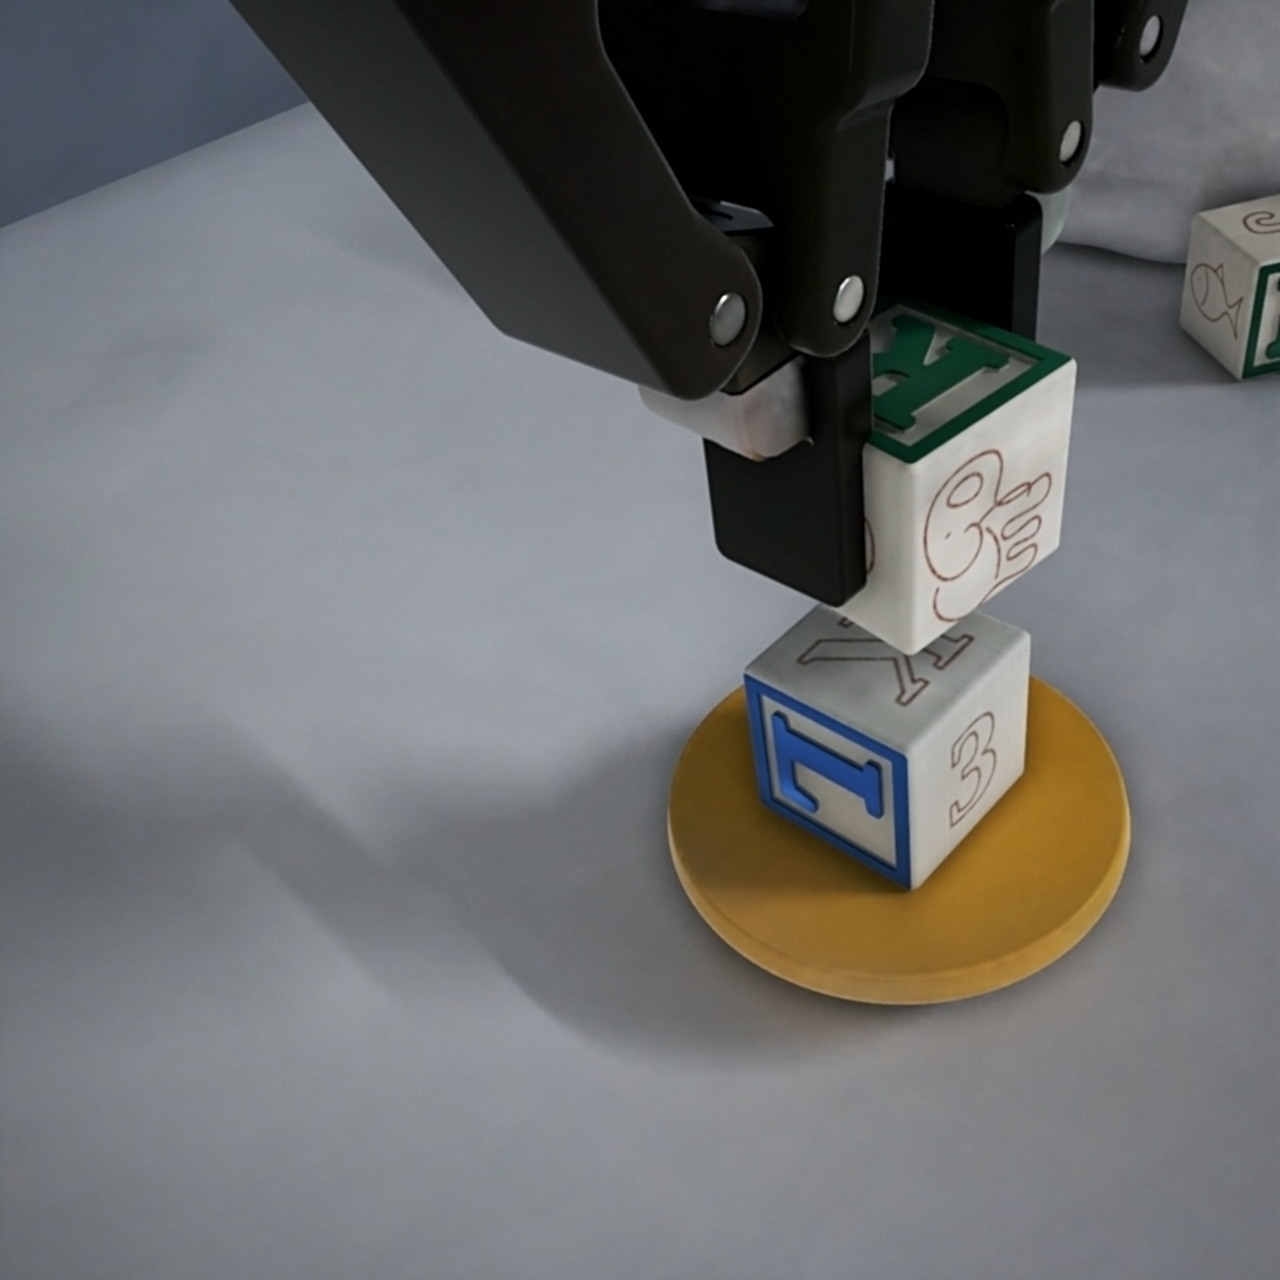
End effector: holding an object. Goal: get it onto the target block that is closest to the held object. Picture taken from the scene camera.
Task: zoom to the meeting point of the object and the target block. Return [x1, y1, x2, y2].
[530, 200, 1140, 810]
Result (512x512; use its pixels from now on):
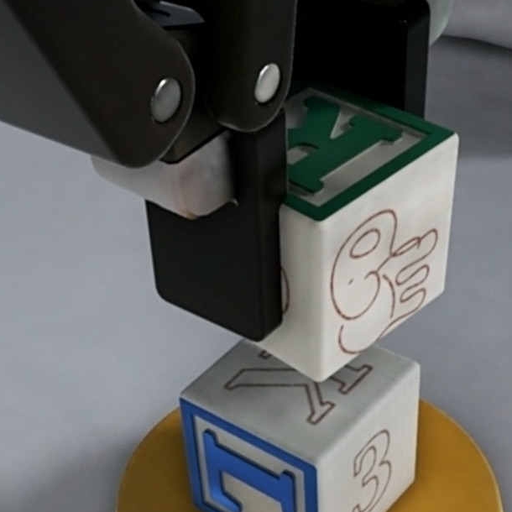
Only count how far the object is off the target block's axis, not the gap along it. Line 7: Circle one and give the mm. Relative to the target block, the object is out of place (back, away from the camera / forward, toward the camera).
Back, away from the camera, 3.3 mm
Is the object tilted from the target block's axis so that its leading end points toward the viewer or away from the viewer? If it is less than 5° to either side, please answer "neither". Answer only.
neither
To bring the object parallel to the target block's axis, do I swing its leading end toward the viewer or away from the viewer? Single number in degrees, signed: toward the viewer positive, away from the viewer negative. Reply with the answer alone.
1
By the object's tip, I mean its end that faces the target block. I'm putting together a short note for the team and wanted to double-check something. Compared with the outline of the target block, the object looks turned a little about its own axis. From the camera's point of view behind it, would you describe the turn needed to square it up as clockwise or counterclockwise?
Counterclockwise
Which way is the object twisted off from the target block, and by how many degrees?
Clockwise, 7°
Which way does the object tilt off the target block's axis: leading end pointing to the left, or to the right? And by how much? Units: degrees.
Left, 1°
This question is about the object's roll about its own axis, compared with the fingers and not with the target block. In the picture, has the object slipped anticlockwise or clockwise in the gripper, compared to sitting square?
clockwise
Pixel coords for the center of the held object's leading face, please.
(313, 298)
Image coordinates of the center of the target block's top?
(298, 377)
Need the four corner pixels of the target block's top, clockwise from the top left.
(174, 392), (280, 301), (423, 361), (319, 467)
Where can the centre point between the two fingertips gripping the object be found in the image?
(288, 252)
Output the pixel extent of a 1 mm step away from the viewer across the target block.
3.9
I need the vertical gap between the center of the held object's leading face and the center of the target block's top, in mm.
14.5 mm
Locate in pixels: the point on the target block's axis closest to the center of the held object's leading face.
(295, 312)
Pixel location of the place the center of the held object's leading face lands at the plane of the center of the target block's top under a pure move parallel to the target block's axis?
(315, 363)
